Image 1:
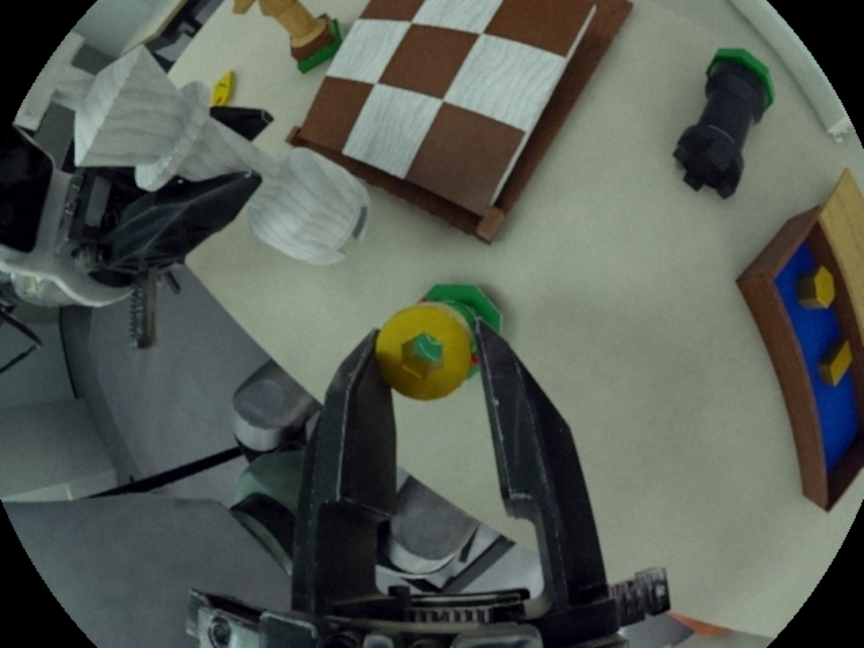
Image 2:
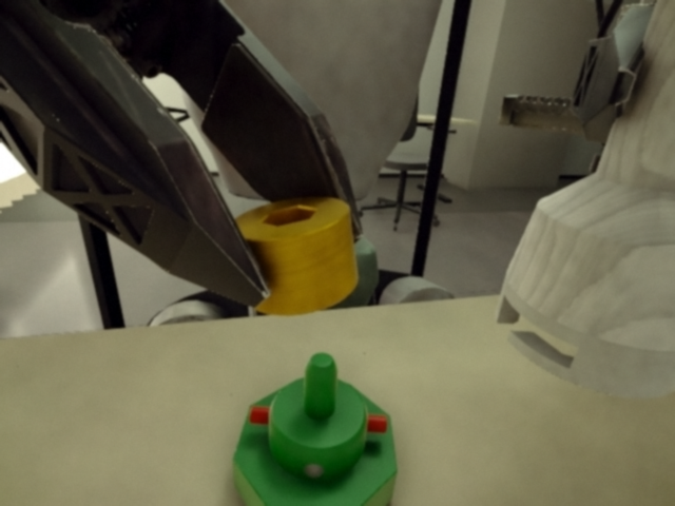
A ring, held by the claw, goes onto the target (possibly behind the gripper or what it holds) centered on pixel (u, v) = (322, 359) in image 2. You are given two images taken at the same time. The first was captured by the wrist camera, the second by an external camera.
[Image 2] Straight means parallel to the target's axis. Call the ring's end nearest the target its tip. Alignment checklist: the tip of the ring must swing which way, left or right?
left
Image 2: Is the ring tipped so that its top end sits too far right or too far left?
left
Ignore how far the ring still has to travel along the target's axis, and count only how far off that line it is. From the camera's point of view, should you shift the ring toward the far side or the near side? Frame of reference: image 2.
The far side
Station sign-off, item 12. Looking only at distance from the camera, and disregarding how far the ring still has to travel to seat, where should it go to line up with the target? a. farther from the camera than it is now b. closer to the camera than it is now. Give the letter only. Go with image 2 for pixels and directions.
a
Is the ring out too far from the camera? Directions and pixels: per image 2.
No
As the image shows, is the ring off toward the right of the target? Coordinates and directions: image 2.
No
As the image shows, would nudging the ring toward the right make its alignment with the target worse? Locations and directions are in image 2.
No
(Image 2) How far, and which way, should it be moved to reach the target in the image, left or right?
6 mm right
